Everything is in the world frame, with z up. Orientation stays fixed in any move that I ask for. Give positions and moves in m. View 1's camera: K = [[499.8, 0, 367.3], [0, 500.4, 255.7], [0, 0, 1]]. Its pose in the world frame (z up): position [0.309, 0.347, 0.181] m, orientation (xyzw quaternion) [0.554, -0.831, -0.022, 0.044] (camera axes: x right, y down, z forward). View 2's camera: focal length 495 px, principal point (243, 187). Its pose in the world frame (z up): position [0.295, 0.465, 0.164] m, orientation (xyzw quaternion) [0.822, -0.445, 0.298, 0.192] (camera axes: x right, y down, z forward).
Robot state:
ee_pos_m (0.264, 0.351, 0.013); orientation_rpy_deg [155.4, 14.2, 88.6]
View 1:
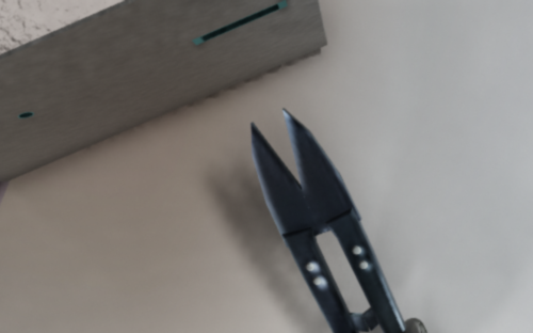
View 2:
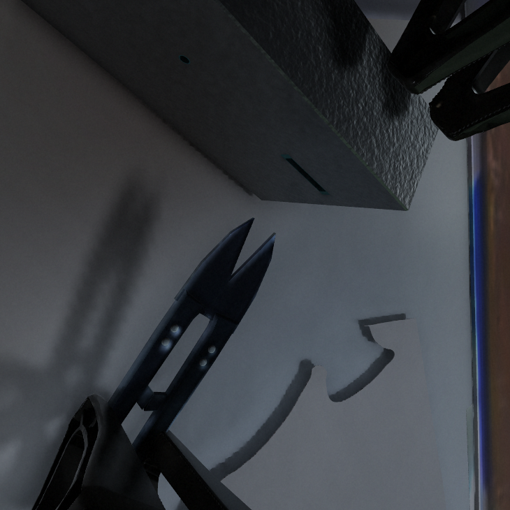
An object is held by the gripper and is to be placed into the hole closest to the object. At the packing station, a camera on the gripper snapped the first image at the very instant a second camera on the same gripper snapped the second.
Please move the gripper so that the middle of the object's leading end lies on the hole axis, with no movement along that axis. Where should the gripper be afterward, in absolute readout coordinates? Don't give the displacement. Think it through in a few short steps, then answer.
Now at (0.264, 0.351, 0.013)
Move by (0.000, -0.003, 0.005)
x: 0.264 + 0.000 = 0.264
y: 0.351 - 0.003 = 0.348
z: 0.013 + 0.005 = 0.018
So: (0.264, 0.348, 0.018)
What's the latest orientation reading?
[155.4, 14.2, 88.6]
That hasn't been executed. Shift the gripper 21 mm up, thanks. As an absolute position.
(0.264, 0.351, 0.034)
